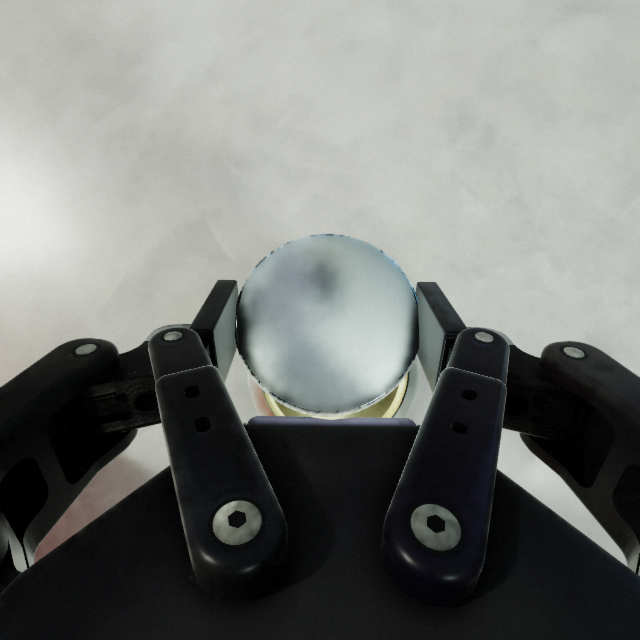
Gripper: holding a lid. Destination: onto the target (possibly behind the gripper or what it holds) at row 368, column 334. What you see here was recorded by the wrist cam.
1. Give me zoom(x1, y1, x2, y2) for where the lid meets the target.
zoom(160, 120, 530, 490)
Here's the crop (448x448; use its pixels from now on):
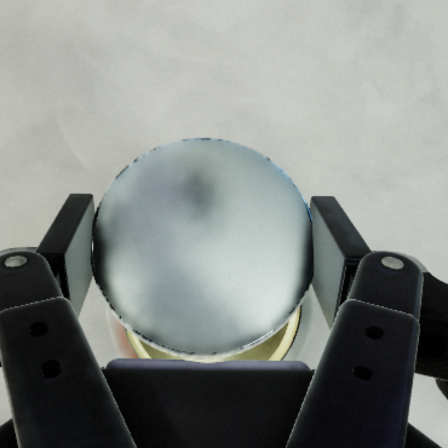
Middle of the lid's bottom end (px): (202, 251)
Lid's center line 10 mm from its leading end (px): (203, 243)
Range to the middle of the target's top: 15.6 cm
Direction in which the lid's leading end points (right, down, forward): [0.00, 0.25, 0.97]
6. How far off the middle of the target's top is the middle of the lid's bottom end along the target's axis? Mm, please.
Can't tell exactly when looking along the axis: roughly 4 to 20 mm. A side view would settle it.
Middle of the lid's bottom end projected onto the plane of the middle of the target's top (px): (202, 254)
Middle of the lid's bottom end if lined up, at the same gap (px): (211, 300)
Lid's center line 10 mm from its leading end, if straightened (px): (202, 247)
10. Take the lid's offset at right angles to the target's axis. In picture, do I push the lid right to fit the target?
Yes
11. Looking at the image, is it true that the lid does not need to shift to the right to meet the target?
No
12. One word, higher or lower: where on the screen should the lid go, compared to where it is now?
lower
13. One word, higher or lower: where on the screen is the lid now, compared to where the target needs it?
higher
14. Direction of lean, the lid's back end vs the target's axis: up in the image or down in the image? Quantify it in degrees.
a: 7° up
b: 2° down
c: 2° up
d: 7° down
a
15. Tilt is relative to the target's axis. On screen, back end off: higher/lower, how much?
Higher, 7°
